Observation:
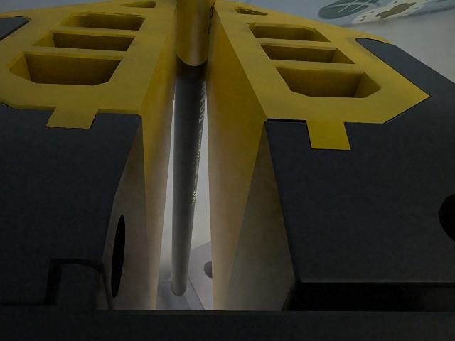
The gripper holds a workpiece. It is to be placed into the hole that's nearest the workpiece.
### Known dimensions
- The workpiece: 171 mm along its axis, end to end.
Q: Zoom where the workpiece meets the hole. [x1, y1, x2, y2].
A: [110, 181, 270, 341]
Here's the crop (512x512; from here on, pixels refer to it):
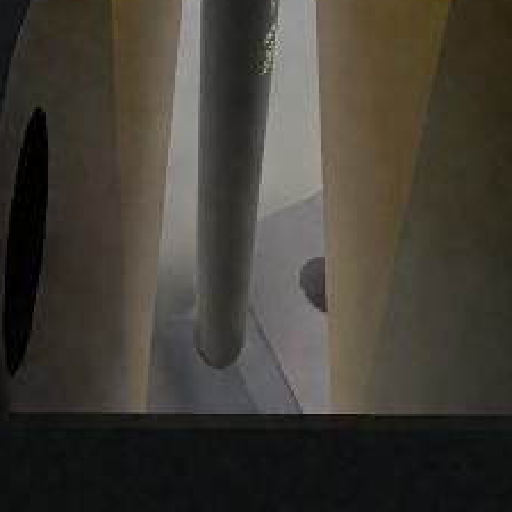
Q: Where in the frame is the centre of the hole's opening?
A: [330, 282]
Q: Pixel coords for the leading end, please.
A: [219, 343]
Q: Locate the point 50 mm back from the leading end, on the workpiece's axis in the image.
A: [228, 204]
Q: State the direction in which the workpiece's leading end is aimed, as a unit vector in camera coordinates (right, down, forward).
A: [-0.10, 0.53, 0.84]
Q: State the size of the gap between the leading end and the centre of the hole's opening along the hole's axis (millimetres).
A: 8 mm
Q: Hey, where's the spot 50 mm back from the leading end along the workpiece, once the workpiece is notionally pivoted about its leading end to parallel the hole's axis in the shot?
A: [224, 205]
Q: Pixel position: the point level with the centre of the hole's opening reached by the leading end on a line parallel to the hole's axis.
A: [218, 361]
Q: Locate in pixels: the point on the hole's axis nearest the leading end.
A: [334, 262]
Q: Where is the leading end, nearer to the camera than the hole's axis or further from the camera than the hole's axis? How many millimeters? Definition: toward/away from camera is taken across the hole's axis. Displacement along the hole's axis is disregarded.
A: nearer, 14 mm
